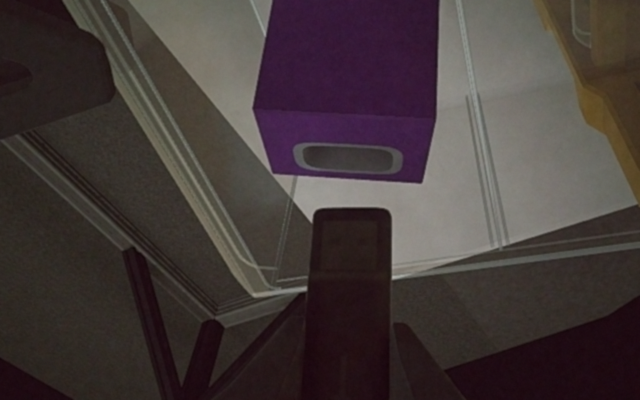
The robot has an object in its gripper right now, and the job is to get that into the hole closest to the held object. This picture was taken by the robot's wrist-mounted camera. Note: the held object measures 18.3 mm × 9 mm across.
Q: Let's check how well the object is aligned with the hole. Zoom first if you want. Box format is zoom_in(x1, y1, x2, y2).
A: zoom_in(170, 30, 540, 400)
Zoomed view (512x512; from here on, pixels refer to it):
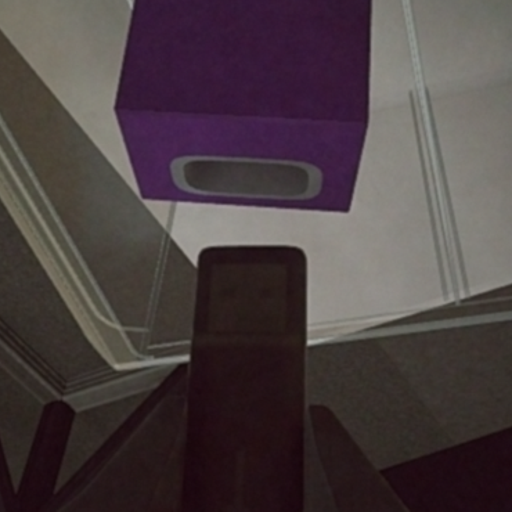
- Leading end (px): (252, 254)
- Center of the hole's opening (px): (245, 178)
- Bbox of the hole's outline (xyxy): [183, 160, 308, 195]
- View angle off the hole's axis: 61 deg
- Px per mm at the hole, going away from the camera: 3.0
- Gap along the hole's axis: 7.9 mm
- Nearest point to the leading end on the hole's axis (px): (241, 223)
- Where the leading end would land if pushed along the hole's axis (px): (256, 212)
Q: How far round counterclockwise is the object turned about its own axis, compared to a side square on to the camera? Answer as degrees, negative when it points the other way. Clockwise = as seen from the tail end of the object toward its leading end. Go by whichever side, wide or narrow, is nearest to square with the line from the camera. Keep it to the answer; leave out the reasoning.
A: +6
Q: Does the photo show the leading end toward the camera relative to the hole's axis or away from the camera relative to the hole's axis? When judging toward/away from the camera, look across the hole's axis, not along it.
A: Away
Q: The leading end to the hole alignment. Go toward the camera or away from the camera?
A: Toward
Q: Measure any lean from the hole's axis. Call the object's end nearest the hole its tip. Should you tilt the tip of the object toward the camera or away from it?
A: toward
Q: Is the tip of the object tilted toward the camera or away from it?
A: away
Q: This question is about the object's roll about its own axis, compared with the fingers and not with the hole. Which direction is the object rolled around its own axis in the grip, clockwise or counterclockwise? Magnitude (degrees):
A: Counterclockwise, 6 deg
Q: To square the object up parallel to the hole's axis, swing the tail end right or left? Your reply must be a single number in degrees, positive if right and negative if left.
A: -2
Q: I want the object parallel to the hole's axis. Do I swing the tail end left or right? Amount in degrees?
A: Left, 2 deg
